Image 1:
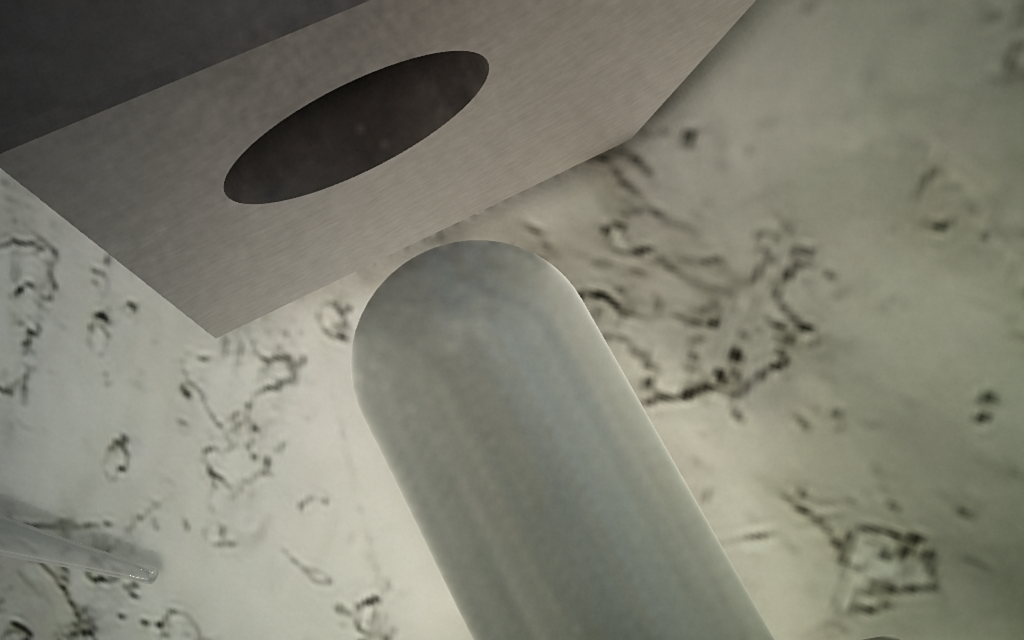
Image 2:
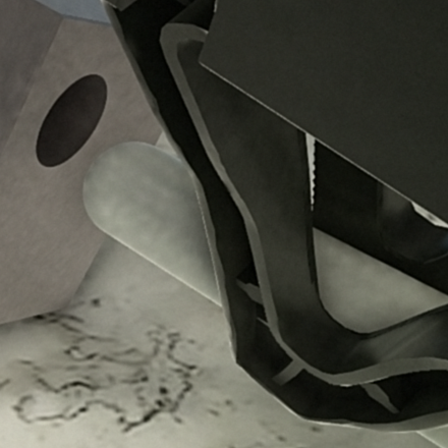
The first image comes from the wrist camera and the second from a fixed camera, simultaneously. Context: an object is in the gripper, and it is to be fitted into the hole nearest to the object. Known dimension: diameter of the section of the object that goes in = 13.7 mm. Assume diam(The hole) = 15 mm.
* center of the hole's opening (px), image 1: [360, 132]
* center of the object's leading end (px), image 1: [420, 256]
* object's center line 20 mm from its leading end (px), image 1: [591, 581]
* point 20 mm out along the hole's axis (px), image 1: [540, 478]
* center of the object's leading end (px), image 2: [94, 169]
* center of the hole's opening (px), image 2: [72, 122]
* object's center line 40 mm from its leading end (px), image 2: [355, 318]
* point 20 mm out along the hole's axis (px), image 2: [183, 192]
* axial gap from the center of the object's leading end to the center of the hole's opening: 6.5 mm
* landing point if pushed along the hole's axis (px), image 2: [61, 147]
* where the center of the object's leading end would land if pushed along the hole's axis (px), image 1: [366, 154]
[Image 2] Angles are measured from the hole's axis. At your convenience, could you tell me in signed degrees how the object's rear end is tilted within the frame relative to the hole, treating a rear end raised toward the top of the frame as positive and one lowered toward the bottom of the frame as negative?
+3°
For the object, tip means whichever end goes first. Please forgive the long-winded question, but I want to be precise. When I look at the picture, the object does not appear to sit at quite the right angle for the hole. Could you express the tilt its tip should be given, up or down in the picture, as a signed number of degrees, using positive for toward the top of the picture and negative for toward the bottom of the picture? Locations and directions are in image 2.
+3°
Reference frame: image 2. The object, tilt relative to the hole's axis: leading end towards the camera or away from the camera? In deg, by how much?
away, 1°
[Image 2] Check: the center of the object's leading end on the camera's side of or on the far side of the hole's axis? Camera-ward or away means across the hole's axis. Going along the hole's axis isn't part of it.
far side
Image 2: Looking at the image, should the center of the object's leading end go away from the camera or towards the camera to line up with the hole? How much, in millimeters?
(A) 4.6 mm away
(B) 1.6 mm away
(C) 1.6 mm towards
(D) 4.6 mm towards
C
